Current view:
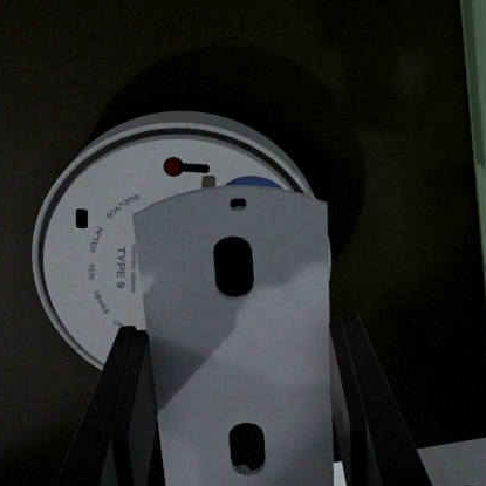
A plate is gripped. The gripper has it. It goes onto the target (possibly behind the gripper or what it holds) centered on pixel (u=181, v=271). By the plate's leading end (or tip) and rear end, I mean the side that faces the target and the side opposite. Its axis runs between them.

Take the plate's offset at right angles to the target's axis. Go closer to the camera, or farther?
Farther.

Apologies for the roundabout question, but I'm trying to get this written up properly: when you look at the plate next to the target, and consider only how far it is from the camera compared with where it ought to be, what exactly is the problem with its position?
It's too close to the camera

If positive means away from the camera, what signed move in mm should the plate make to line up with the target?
+16.7 mm

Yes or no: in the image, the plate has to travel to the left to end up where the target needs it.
Yes

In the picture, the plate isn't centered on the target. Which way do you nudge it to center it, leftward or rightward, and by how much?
Leftward, 18.5 mm
